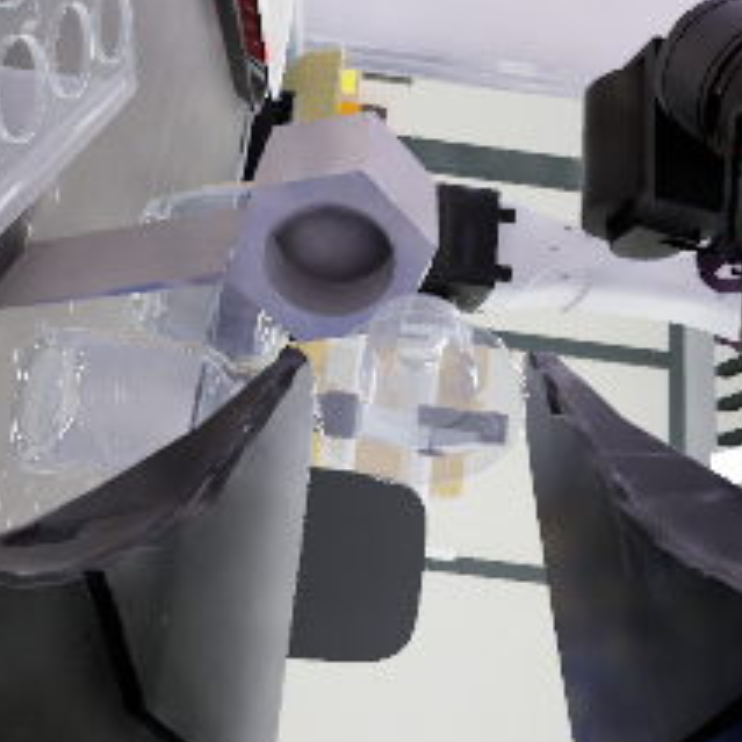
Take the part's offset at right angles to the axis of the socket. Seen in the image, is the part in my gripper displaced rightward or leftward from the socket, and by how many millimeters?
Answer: Rightward, 19.3 mm

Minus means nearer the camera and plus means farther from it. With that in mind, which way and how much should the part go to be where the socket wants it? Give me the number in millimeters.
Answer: -6.8 mm

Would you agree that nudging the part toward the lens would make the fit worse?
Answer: No
